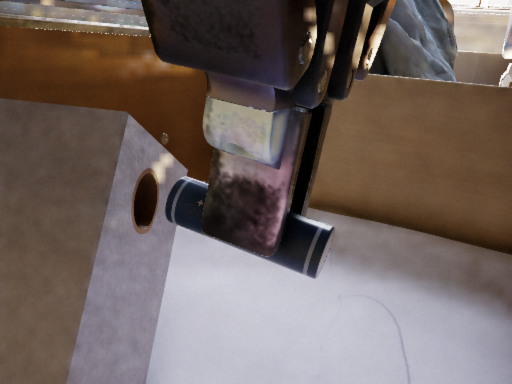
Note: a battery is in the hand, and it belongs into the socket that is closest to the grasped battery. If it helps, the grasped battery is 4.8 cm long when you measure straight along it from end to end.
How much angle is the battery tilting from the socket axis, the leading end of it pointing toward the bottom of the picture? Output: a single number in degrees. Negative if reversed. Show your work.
Leading end at [175, 198]
30 mm back along its center line: [265, 231]
If it were straight, that would be at [273, 211]
The difference has a component of 20.6 px toward the bottom of the picture
At about 3.52 px/mm, that's 20.6 / 3.52 = 5.9 mm
Its rear end leans asin(5.9 / 30) = 11° that way, so its leading end points toward the top of the picture
=> -11
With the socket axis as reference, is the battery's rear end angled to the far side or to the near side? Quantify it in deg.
near side, 9°
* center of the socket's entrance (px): [146, 201]
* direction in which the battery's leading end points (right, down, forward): [-0.90, -0.31, 0.32]
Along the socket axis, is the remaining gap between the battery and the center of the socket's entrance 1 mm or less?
no
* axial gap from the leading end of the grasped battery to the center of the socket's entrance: 9.2 mm
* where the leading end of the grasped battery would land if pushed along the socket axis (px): [146, 194]
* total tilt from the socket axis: 15°
